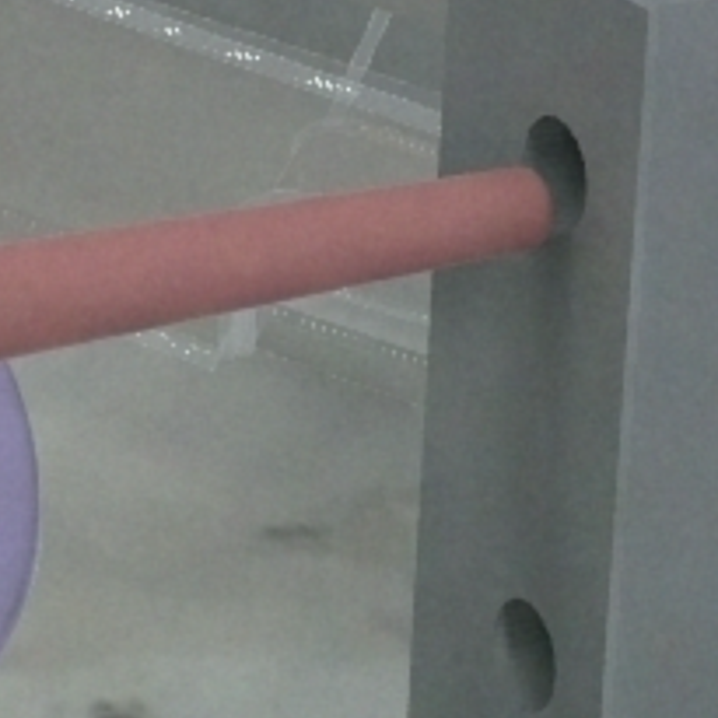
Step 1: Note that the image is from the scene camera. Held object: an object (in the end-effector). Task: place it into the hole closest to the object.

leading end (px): (536, 205)
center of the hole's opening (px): (554, 174)
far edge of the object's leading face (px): (512, 209)
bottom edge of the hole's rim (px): (563, 234)
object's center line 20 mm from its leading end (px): (236, 258)
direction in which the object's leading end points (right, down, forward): [0.85, -0.16, 0.50]
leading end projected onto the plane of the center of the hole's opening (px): (556, 202)
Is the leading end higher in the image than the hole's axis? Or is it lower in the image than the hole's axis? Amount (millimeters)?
1.5 mm lower
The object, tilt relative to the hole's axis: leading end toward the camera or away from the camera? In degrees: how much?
3.2° away
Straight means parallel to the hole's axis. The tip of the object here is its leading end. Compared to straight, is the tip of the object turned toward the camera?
No
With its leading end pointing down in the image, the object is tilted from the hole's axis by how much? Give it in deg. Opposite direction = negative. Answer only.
-0.9
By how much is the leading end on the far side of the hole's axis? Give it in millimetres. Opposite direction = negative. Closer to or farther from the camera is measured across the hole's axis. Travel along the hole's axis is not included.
0.3
